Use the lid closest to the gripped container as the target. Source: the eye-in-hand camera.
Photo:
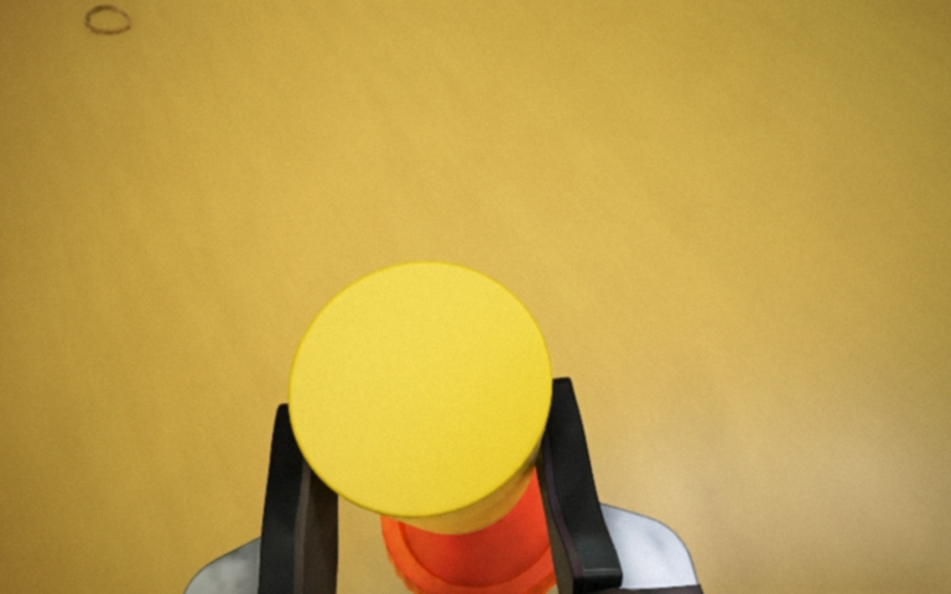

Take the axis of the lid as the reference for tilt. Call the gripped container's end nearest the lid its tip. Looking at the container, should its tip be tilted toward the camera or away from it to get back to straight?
toward
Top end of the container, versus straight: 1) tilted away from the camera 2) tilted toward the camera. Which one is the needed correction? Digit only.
1
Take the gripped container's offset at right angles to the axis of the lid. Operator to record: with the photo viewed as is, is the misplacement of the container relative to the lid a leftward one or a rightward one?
Leftward
